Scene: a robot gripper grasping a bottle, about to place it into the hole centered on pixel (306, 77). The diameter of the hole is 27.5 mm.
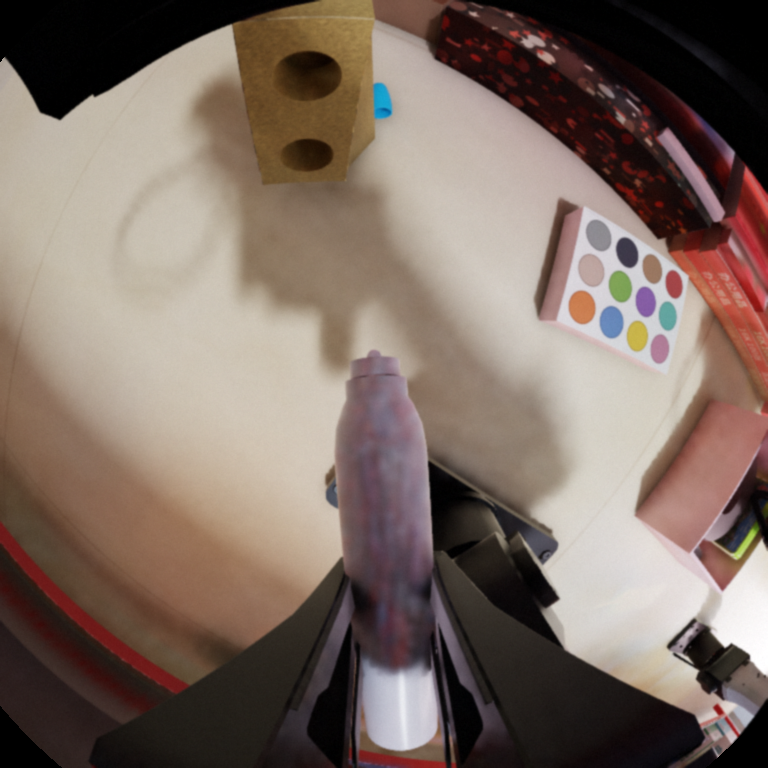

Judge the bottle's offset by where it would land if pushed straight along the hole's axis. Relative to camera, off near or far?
Near

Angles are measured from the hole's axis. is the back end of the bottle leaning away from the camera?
no

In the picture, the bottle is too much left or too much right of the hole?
Too much right

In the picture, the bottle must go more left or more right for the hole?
More left

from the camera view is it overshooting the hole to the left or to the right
to the right
